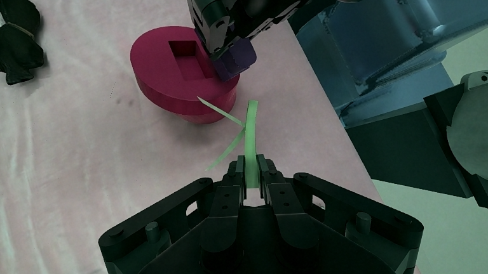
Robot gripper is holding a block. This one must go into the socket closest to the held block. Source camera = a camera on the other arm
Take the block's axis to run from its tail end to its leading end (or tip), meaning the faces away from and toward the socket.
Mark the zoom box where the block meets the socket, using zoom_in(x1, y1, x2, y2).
zoom_in(150, 0, 300, 150)
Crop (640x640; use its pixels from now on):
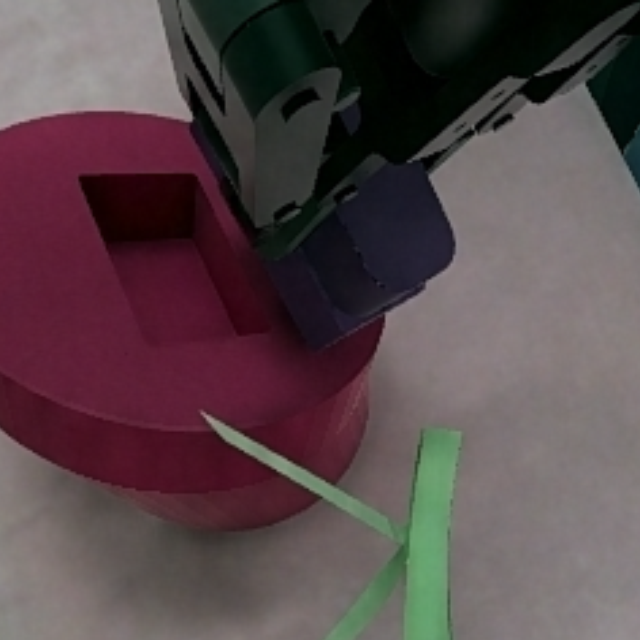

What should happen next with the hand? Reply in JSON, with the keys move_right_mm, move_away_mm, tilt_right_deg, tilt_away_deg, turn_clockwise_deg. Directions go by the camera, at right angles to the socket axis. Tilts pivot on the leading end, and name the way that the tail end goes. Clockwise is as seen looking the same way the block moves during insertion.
{"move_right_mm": -32.5, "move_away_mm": 1.2, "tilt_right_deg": -15, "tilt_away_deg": 27, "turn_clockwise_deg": 20}

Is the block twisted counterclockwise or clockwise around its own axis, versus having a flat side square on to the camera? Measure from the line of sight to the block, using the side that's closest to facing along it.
clockwise
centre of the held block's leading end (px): (298, 224)
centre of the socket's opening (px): (173, 252)
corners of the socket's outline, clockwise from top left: (76, 174), (195, 172), (273, 332), (146, 347)
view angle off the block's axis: 33°
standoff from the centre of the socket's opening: 19.2 mm
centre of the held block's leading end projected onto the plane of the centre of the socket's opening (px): (287, 280)
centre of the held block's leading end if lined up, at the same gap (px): (175, 191)
